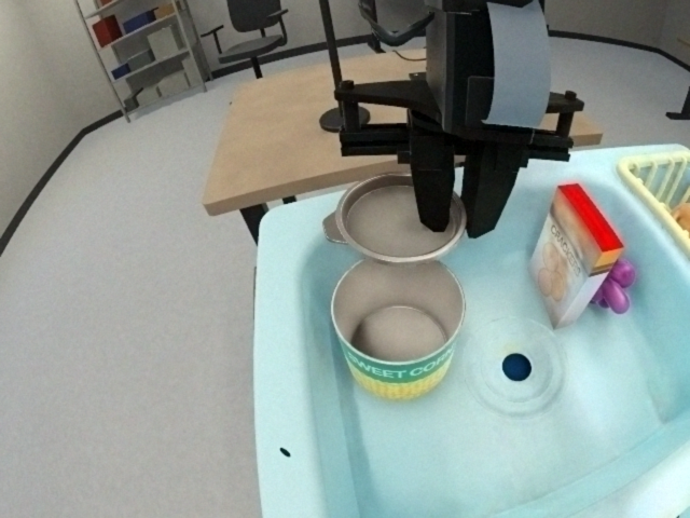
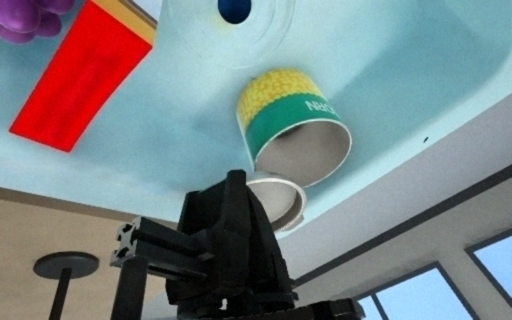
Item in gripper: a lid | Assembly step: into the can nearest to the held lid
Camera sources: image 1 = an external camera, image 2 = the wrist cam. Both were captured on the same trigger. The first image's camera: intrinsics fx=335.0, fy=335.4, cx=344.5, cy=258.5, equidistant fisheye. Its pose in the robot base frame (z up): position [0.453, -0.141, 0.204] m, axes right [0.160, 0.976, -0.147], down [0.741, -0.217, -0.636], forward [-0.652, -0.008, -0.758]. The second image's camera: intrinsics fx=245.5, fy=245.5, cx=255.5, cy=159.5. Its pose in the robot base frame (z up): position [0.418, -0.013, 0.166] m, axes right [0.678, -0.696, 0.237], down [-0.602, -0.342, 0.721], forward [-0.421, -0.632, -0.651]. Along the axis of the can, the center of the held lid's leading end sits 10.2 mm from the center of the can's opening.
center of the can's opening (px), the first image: (397, 300)
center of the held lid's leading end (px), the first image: (401, 223)
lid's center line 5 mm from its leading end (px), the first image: (401, 215)
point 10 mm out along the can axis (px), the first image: (397, 287)
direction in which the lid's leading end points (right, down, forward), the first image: [0.10, 0.62, 0.77]
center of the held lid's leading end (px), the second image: (251, 202)
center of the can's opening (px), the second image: (303, 160)
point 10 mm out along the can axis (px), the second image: (309, 173)
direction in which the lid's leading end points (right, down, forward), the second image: [-0.22, -0.69, 0.69]
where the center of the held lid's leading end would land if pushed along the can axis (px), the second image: (248, 188)
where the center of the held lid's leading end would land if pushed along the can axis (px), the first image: (401, 237)

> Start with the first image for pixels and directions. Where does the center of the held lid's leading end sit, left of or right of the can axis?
right

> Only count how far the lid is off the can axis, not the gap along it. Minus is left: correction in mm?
-3 mm

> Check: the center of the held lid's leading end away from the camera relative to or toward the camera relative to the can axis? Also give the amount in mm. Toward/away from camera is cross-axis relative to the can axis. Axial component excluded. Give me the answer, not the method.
away, 38 mm

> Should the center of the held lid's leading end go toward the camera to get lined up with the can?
yes

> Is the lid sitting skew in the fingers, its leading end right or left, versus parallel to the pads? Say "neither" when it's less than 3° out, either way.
neither

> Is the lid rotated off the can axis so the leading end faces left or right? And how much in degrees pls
left, 3°

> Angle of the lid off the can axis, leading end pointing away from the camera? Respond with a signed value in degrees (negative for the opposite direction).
1

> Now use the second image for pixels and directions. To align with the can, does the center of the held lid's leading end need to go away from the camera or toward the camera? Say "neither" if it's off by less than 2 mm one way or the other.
toward

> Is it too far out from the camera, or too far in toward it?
Too far out from the camera, 8 mm.
